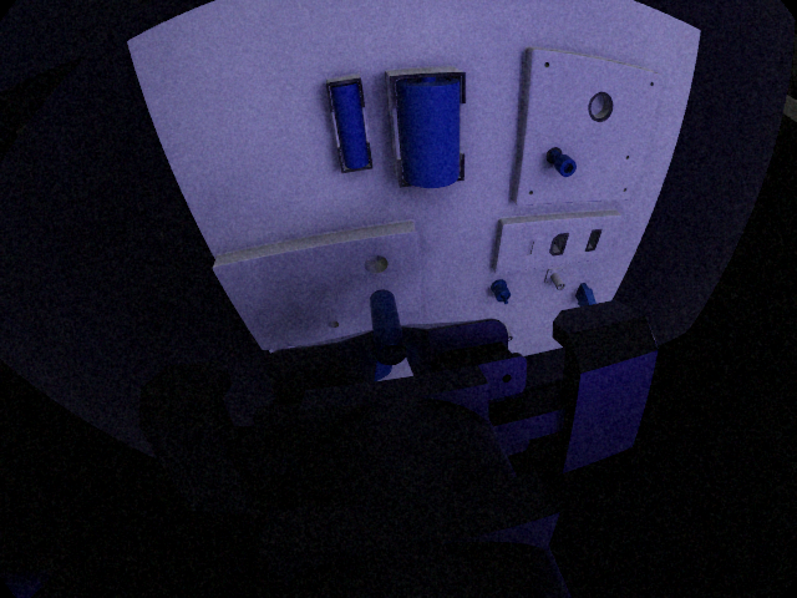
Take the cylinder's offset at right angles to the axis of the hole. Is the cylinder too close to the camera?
Yes.

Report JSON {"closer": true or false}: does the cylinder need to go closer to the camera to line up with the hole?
{"closer": false}

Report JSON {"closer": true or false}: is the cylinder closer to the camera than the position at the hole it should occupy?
{"closer": true}

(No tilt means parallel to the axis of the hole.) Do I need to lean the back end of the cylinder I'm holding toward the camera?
No.

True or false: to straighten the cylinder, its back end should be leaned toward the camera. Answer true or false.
false

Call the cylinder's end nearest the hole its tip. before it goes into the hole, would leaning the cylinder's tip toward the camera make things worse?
no
